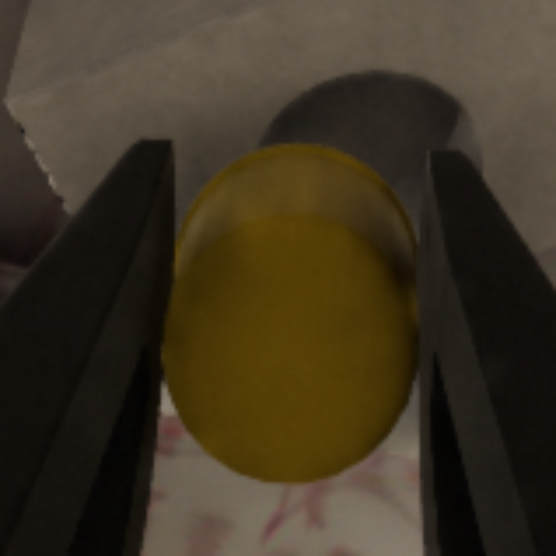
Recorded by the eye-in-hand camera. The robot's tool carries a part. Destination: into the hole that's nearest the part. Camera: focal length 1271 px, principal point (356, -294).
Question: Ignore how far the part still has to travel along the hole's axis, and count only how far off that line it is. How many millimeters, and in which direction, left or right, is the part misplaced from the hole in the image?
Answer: 8 mm, left
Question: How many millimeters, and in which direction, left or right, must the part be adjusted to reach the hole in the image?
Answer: 8 mm, right
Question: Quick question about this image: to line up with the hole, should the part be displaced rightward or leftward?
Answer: It should be displaced rightward.
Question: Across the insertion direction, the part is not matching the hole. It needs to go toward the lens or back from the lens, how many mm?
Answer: Back from the lens, 2 mm.
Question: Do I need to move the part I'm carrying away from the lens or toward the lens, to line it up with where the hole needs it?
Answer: I need to move it away from the lens.
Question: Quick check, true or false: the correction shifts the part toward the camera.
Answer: False
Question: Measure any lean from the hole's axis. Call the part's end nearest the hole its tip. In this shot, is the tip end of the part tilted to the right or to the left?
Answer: It's tilted to the right.
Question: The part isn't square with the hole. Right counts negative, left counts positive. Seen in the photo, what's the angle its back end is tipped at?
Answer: 2°
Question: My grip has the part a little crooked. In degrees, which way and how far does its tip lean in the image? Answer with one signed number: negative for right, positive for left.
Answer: -2°
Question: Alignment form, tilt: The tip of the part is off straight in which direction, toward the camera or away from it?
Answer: The tip is off straight by 25° away from the camera.
